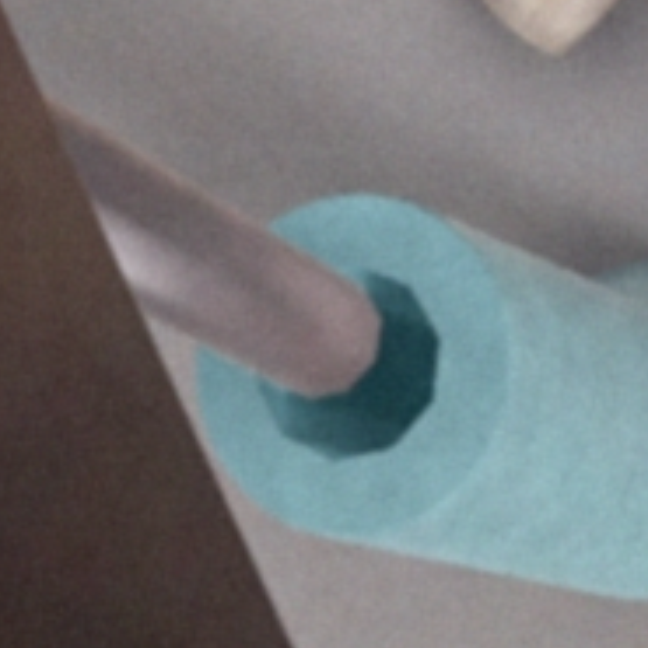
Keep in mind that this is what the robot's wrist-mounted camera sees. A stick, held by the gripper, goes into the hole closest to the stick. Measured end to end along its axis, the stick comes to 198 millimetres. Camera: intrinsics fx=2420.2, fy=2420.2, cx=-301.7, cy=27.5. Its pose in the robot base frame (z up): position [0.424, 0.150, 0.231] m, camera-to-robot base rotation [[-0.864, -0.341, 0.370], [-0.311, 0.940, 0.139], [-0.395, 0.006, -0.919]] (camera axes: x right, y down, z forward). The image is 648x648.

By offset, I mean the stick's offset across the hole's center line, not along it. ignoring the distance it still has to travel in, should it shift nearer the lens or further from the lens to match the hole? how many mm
further from the lens, 4.0 mm
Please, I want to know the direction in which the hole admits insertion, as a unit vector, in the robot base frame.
[-0.39, 0.13, -0.91]
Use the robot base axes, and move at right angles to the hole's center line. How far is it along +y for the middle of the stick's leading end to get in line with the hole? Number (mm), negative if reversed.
1.5
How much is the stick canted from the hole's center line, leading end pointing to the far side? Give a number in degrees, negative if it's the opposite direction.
2
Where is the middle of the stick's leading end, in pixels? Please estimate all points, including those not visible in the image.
[320, 335]
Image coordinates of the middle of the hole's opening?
[345, 361]
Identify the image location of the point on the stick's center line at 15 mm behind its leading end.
[193, 265]
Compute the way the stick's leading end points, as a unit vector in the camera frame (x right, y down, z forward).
[0.61, 0.33, 0.72]
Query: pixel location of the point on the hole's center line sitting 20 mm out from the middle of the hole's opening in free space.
[169, 305]
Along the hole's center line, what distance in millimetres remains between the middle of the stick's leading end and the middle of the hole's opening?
11.1 mm
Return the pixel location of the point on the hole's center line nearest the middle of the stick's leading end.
[252, 332]
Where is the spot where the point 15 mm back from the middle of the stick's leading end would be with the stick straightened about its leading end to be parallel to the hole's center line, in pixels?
[178, 288]
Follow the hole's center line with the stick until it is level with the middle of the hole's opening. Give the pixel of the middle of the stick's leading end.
[411, 365]
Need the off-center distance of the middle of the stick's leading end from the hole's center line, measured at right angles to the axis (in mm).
4.1
